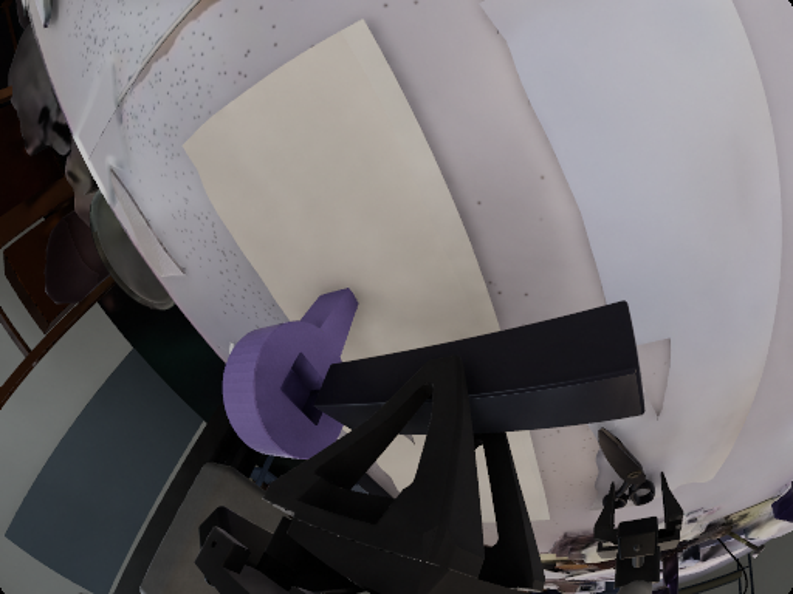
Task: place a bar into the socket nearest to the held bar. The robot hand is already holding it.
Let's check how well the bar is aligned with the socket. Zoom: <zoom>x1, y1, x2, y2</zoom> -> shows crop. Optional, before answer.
<zoom>160, 204, 550, 594</zoom>
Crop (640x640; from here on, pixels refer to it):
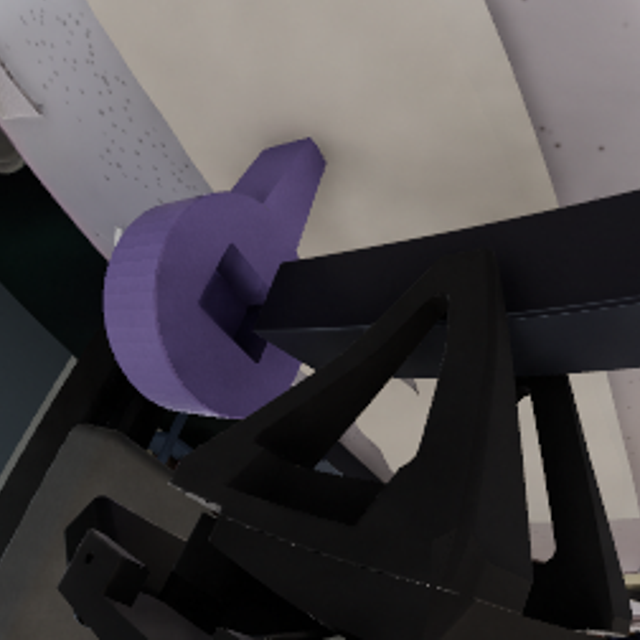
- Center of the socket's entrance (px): (243, 304)
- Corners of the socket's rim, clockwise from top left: (231, 240), (283, 304), (257, 365), (197, 303)
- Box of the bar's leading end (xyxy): [249, 260, 346, 376]
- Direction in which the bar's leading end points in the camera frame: [-0.75, 0.25, 0.61]
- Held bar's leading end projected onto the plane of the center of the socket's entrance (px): (254, 322)

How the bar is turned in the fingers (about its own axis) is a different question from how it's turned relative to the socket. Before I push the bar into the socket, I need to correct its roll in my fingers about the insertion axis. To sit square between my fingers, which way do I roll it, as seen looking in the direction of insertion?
Clockwise

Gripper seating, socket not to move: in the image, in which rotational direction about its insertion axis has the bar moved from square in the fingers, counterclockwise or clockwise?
Counterclockwise

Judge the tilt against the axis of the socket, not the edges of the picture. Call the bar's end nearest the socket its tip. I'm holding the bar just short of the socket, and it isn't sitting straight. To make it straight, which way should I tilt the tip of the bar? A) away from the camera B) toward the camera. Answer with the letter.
B

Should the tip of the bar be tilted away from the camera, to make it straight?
No

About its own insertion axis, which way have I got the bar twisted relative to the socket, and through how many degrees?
Counterclockwise, through 8 degrees.

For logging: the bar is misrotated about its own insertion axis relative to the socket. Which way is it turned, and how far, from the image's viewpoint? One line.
counterclockwise 8 degrees

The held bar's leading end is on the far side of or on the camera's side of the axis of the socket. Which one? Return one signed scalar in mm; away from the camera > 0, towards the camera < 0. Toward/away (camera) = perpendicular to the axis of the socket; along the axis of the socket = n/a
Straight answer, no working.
5.1

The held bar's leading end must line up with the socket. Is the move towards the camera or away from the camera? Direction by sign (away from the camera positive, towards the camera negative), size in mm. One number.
-5.1
